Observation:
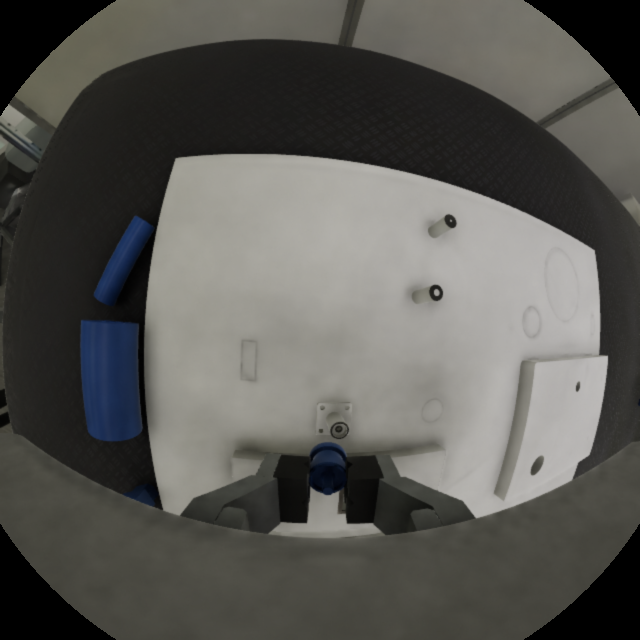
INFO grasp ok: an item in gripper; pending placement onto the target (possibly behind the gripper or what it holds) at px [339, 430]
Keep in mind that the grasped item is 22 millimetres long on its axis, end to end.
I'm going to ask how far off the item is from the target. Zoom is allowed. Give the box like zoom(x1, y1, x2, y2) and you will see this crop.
zoom(250, 410, 360, 520)
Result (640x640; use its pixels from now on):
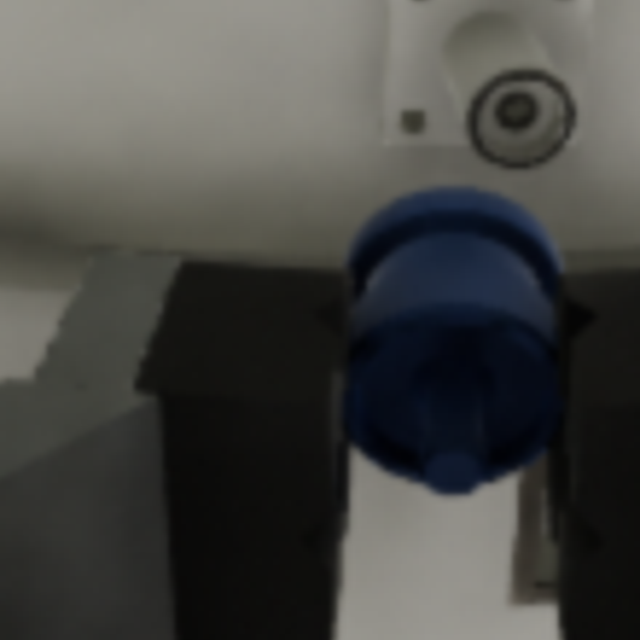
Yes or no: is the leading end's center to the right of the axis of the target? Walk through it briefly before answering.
Leading end at [452, 279], target at [522, 121]
Gap along the axis ≈ 17.2 mm
Pushed straight on, it lands at [420, 174]
Its miss has a component of 114.8 px to the left
Scale that way ≈ 13.19 px/mm
Offset = 114.8 / 13.19 = 8.7 mm
=> no
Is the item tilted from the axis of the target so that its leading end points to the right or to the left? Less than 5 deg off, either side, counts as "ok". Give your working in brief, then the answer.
Leading end at [452, 279]
20 mm back along its center line: [452, 450]
If it were straight, that would be at [505, 445]
The difference has a component of 50.3 px to the left
At about 18.59 px/mm, that's 50.3 / 18.59 = 2.7 mm
Its rear end leans asin(2.7 / 20) = 8° that way, so its leading end points to the right
=> right
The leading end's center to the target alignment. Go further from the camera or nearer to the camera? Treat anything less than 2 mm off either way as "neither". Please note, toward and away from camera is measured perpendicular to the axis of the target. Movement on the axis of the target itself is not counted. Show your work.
Leading end at [452, 279], target at [522, 121]
Gap along the axis ≈ 17.2 mm
Pushed straight on, it lands at [420, 174]
Its miss has a component of 13.5 px further from the camera
Scale that way ≈ 11.6 px/mm
Offset = 13.5 / 11.6 = 1.2 mm
=> neither
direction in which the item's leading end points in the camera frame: [0.03, 0.02, 1.00]
